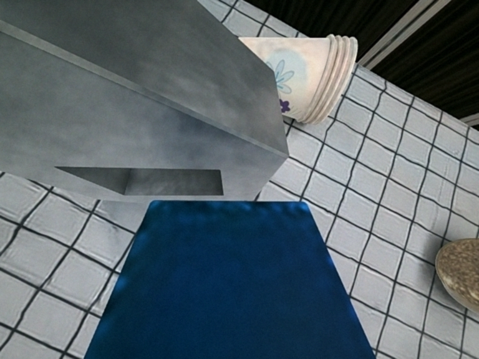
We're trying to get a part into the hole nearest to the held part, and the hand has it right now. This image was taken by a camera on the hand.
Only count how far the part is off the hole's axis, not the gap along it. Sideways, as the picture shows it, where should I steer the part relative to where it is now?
Further left

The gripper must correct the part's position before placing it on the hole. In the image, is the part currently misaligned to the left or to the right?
To the right

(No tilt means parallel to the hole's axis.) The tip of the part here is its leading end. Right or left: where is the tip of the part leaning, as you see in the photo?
right

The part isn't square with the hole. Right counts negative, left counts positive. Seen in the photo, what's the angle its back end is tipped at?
4°

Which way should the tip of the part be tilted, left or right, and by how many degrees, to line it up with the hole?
Left, 4 degrees

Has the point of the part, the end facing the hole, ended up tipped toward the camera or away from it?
Away from it
